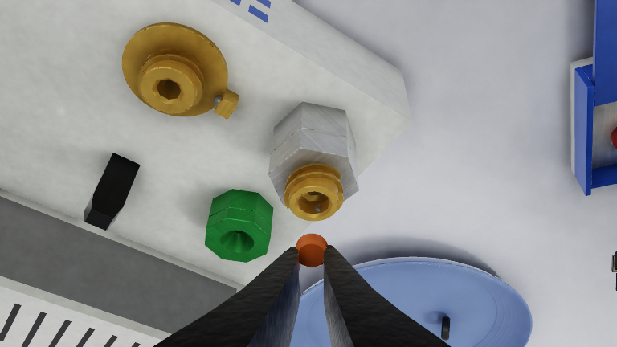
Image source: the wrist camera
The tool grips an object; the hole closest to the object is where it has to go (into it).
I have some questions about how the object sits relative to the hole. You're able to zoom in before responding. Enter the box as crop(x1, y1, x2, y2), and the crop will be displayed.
crop(240, 160, 370, 290)
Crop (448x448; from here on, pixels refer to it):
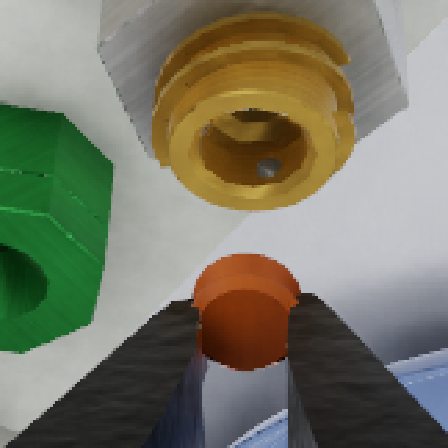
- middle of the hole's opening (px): (252, 154)
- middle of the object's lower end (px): (247, 294)
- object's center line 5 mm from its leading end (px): (246, 319)
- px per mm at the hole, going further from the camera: 6.1
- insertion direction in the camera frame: [0.02, -0.67, 0.74]
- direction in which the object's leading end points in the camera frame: [0.04, -0.40, 0.92]
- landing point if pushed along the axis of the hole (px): (250, 166)
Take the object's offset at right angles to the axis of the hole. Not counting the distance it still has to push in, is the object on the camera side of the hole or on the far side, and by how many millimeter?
On the far side, 2.0 mm.
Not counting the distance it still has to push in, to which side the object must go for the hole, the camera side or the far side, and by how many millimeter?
To the camera side, 2.0 mm.
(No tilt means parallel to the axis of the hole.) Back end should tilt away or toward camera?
away
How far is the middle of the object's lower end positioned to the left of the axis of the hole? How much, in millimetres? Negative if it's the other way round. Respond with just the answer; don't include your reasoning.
0.2
